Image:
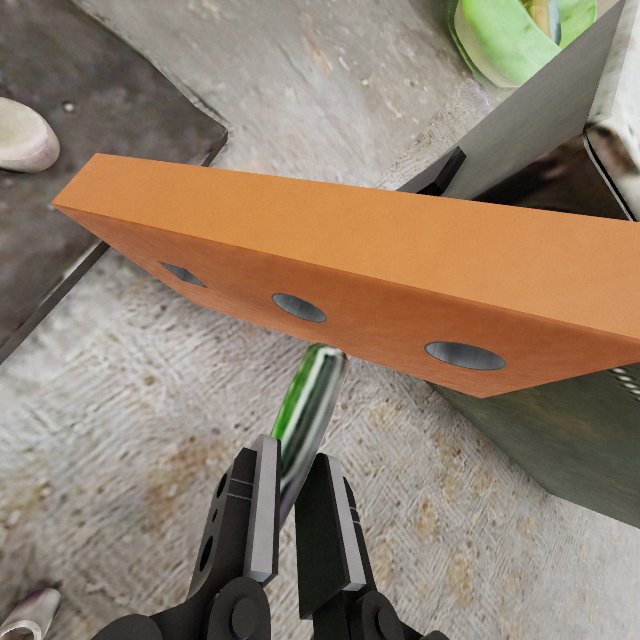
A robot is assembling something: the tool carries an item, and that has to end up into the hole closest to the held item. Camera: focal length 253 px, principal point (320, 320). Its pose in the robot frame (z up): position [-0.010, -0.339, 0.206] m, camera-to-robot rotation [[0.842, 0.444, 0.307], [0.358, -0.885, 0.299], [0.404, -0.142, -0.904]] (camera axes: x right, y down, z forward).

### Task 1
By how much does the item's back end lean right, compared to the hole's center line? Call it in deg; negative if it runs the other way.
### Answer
-1

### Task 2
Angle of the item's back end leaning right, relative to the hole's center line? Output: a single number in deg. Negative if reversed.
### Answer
-1

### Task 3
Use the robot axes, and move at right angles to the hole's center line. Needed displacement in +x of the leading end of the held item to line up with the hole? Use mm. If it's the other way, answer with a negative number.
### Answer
-19.7

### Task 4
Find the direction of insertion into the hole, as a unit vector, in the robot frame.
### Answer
[0.00, 1.00, 0.00]

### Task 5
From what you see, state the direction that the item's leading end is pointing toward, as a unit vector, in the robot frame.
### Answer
[0.01, 1.00, 0.02]

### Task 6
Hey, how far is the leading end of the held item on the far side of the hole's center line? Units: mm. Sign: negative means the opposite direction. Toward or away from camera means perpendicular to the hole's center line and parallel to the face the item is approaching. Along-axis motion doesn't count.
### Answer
4.7

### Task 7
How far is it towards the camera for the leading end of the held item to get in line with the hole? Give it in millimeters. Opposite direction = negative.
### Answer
4.7

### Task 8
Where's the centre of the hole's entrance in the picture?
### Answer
(298, 308)

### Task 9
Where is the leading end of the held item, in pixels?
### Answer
(331, 349)

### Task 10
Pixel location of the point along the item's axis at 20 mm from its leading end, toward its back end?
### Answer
(313, 393)

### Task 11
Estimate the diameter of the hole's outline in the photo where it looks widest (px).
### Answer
56

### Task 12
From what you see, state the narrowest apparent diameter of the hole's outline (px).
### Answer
17

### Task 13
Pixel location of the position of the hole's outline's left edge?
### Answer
(273, 298)

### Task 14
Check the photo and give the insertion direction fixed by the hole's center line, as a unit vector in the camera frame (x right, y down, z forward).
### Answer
[0.36, -0.88, 0.30]

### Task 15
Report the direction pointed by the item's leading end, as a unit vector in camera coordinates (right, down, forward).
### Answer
[0.38, -0.88, 0.29]

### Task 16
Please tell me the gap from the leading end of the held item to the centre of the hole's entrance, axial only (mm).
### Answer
10.0

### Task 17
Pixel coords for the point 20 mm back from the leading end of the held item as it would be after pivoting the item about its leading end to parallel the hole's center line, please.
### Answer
(314, 394)

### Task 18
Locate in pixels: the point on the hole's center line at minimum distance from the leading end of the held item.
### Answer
(289, 329)

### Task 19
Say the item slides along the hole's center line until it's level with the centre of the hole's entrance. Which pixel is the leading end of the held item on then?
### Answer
(338, 328)

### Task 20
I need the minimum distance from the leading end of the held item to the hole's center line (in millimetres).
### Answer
19.8
